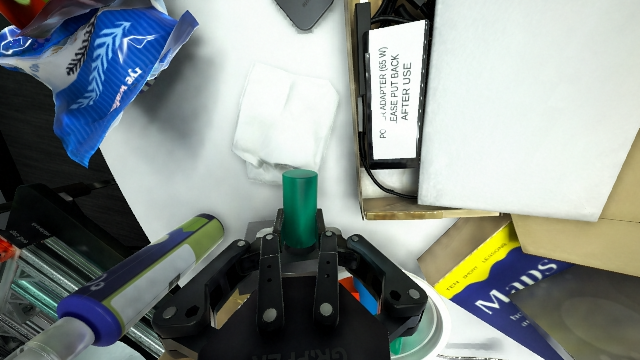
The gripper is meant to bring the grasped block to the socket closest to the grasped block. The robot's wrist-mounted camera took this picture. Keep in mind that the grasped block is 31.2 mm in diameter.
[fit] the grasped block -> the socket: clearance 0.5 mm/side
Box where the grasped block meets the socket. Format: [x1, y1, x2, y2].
[240, 130, 390, 280]
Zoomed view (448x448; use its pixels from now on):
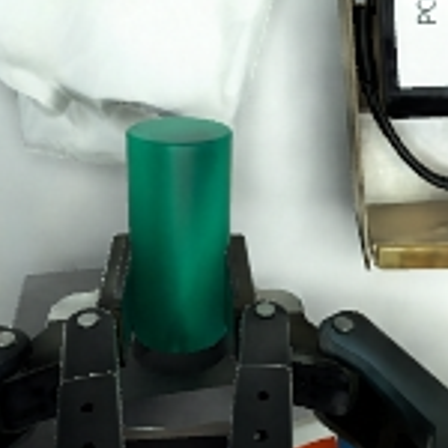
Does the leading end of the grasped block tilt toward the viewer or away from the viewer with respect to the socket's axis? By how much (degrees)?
toward, 0.2°
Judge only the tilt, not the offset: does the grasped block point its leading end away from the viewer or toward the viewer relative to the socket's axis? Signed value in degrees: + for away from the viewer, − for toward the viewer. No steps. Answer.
-0.2
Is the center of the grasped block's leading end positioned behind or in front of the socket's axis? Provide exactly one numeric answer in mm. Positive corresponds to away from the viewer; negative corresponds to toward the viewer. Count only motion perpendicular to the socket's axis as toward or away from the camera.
0
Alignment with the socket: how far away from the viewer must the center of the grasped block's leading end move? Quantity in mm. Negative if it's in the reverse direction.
0
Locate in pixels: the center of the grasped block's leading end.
(180, 324)
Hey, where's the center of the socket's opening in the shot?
(180, 343)
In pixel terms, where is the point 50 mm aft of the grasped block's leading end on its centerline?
(179, 181)
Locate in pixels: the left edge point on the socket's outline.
(131, 345)
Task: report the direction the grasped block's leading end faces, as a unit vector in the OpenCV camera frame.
[-0.02, 0.96, 0.29]
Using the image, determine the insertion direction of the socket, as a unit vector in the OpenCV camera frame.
[-0.02, 0.96, 0.29]
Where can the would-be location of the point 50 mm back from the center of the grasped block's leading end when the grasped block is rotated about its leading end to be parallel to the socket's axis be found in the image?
(178, 181)
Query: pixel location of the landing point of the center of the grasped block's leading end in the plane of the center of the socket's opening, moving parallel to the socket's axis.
(180, 343)
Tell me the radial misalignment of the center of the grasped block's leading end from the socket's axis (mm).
0 mm
